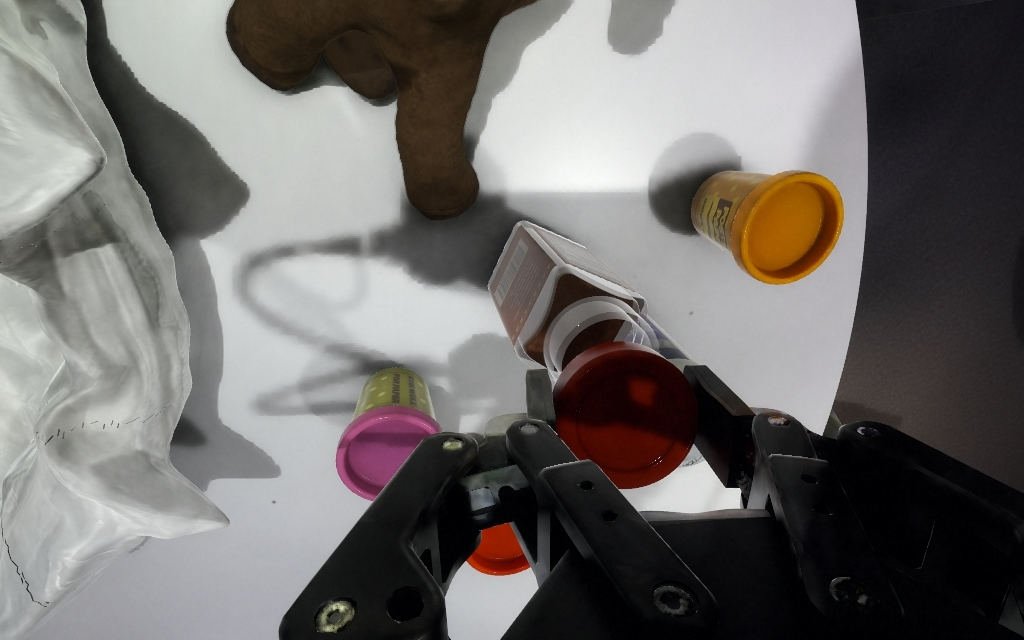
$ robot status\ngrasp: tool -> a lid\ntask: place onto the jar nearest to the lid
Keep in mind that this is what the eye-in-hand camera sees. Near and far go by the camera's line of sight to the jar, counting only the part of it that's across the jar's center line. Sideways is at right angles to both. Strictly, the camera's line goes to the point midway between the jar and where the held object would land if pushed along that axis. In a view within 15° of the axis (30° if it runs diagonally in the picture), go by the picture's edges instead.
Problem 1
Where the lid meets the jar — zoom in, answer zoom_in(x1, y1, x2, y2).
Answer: zoom_in(480, 260, 710, 490)
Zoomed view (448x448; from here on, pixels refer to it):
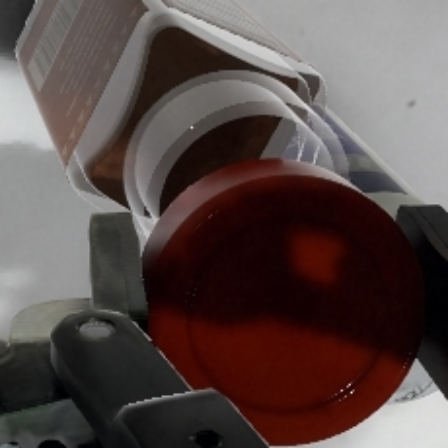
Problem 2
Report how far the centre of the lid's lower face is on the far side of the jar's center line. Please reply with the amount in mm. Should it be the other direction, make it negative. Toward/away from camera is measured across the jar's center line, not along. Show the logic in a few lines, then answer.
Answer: Leading end at (268, 287), jar at (248, 200)
Gap along the axis ≈ 14.3 mm
Pushed straight on, it lands at (238, 243)
Its miss has a component of 29.7 px away from the camera
Scale that way ≈ 4.56 px/mm
Offset = 29.7 / 4.56 = 6.5 mm
So: 6.5
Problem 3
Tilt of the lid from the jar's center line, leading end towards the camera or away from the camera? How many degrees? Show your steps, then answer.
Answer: If it were straight, the lid would be seen about 40° from end-on
It's seen about 22° from end-on
Its back end leans 40 - 22 = 18° towards the camera, so its leading end points away from the camera
So: away, 18°
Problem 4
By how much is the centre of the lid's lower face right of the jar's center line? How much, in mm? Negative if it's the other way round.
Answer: -5.9
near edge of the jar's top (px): (194, 124)
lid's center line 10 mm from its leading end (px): (281, 307)
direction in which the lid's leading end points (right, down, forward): [-0.01, -0.14, 0.99]
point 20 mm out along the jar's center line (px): (293, 260)
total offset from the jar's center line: 8.8 mm
